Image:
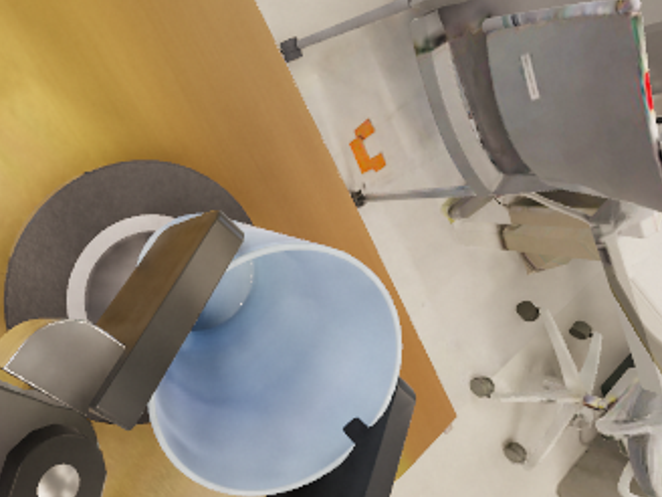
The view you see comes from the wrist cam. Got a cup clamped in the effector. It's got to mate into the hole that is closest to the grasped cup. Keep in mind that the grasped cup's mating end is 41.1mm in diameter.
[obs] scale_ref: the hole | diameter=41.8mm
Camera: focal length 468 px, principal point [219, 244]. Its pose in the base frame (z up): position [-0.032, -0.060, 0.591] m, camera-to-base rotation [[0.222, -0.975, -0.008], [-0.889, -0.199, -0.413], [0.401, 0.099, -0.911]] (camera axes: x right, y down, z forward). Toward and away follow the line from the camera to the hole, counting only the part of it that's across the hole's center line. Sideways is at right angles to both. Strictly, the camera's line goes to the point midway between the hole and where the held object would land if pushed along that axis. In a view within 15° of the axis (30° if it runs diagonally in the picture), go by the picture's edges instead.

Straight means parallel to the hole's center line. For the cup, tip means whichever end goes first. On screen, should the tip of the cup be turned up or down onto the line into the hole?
down

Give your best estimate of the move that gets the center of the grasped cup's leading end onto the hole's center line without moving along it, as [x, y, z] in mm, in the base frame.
[-10.5, 9.4, 0.0]

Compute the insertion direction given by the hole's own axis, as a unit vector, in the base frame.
[0.00, 0.00, -1.00]

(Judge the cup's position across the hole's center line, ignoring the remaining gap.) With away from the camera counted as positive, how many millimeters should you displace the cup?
-5.6 mm

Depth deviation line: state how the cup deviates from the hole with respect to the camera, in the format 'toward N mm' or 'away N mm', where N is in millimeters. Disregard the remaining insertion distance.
away 5.6 mm

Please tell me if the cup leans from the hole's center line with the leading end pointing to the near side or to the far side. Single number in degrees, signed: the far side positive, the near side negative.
2

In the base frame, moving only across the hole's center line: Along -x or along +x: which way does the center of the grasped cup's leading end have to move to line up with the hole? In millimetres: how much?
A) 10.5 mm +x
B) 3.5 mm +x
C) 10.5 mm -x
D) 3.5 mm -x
C

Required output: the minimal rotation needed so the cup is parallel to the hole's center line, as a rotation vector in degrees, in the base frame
[5, 8, 0]

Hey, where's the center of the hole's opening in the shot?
[151, 295]

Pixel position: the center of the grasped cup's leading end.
[196, 273]

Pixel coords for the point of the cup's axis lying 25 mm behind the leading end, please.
[220, 300]

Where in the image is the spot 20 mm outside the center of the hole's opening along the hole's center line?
[169, 309]

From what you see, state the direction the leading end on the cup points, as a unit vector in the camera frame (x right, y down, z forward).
[-0.29, -0.22, 0.93]

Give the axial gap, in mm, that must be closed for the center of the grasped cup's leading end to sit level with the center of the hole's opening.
10.8 mm

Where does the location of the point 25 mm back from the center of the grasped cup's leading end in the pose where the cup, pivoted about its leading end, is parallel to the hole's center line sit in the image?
[231, 289]

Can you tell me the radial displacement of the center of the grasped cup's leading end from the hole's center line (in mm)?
14.1

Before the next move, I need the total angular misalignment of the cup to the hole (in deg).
9
